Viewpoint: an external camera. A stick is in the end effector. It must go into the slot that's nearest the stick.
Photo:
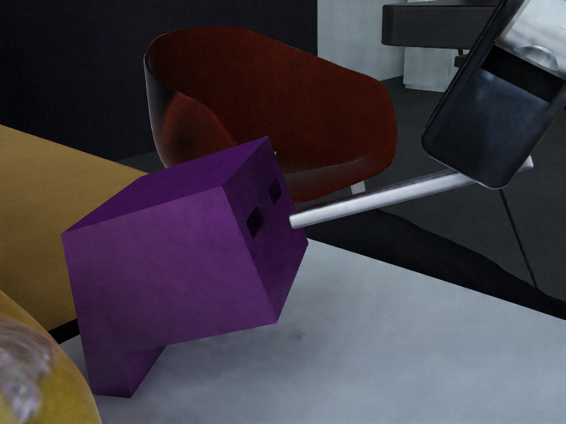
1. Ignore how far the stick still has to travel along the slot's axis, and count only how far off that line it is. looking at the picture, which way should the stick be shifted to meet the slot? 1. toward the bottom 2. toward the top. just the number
2
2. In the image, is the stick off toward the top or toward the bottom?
Bottom
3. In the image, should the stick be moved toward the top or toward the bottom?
Top
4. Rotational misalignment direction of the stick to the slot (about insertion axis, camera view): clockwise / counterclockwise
clockwise
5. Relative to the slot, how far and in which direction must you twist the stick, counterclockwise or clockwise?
Twist it 13° counterclockwise.
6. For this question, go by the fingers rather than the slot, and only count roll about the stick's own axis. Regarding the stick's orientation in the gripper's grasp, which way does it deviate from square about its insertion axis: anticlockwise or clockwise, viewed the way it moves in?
Clockwise
